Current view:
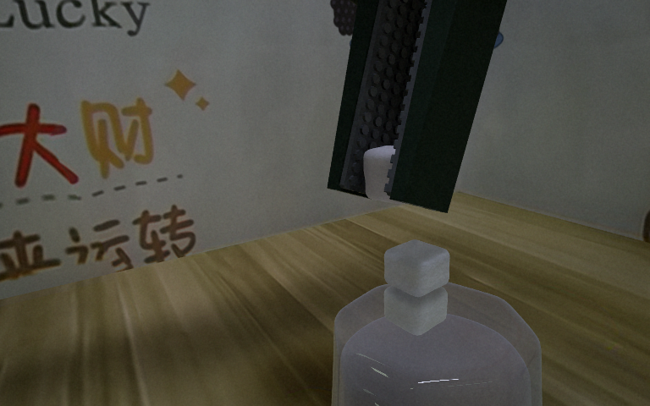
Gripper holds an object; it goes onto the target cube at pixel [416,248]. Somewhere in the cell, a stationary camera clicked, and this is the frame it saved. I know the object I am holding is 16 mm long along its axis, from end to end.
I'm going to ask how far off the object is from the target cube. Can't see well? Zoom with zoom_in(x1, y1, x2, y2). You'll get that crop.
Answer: zoom_in(280, 120, 450, 290)
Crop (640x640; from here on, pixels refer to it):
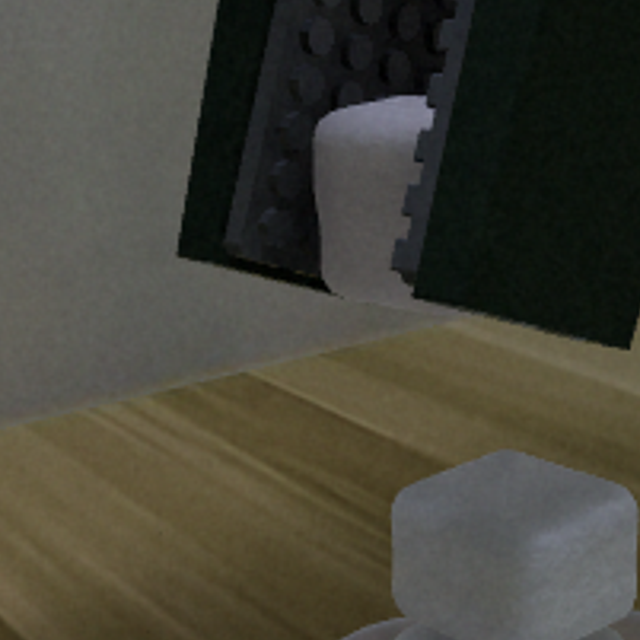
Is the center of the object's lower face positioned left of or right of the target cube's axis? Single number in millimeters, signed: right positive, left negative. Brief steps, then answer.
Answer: Bottom at [432, 296], target cube at [512, 483]
Gap along the axis ≈ 15.9 mm
Pushed straight on, it lands at [435, 471]
Its miss has a component of 76.6 px left
Scale that way ≈ 11.77 px/mm
Offset = 76.6 / 11.77 = 6.5 mm
=> -6.5
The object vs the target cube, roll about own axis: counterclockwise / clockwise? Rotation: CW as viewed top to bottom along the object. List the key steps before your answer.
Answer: Across its bottom, its midline runs from [361, 284] to [508, 308]
Matched to the target cube, that would run from [369, 282] to [500, 311]
So it's rolled about 7° counterclockwise
=> Counterclockwise
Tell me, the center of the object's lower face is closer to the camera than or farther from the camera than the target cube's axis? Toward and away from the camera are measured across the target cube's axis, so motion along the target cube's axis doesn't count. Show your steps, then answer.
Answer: Bottom at [432, 296], target cube at [512, 483]
Gap along the axis ≈ 15.9 mm
Pushed straight on, it lands at [435, 471]
Its miss has a component of 11.5 px farther from the camera
Scale that way ≈ 4.39 px/mm
Offset = 11.5 / 4.39 = 2.6 mm
=> Farther
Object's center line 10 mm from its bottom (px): [426, 180]
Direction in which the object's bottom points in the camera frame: [0.09, 0.96, 0.27]
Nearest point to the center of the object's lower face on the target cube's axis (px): [511, 303]
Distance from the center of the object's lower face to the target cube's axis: 7.0 mm
